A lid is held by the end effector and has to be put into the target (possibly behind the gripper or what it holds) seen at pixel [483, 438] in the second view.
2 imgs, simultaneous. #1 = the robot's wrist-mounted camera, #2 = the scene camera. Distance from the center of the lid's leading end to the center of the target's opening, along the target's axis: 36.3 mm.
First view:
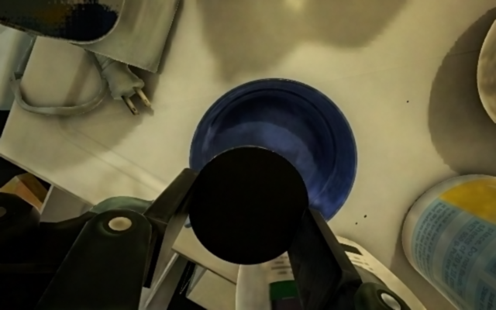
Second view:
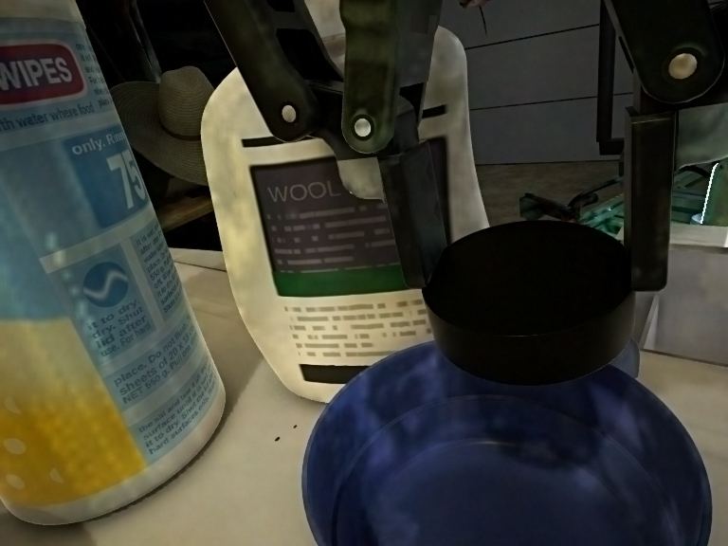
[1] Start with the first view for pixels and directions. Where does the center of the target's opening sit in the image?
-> [271, 166]
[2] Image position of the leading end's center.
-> [247, 197]
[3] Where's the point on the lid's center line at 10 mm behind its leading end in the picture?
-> [248, 203]
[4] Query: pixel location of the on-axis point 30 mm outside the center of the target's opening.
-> [276, 182]
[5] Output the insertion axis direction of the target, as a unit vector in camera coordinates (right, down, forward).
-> [0.03, -0.20, 0.98]
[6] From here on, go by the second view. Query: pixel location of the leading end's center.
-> [525, 315]
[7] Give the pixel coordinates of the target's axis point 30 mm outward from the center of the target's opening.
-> [474, 352]
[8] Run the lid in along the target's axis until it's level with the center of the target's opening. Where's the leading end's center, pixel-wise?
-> [529, 421]
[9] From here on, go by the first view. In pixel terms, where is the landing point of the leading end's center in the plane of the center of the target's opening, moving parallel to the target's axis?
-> [249, 174]
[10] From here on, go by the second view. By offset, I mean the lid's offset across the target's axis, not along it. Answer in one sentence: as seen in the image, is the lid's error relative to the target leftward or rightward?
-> Its error is rightward.
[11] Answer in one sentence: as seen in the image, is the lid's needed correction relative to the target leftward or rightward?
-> Its needed correction is leftward.
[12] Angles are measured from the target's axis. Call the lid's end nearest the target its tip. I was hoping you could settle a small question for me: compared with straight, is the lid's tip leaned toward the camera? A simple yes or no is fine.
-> No
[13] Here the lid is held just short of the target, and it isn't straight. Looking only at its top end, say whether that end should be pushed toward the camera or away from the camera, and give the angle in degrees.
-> Away from the camera, 7°
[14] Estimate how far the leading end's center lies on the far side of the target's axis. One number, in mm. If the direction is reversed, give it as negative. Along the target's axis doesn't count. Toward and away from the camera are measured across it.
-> 7.2
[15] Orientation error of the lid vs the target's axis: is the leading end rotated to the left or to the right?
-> right
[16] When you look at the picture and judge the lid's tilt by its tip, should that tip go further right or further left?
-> The tip should go further left.
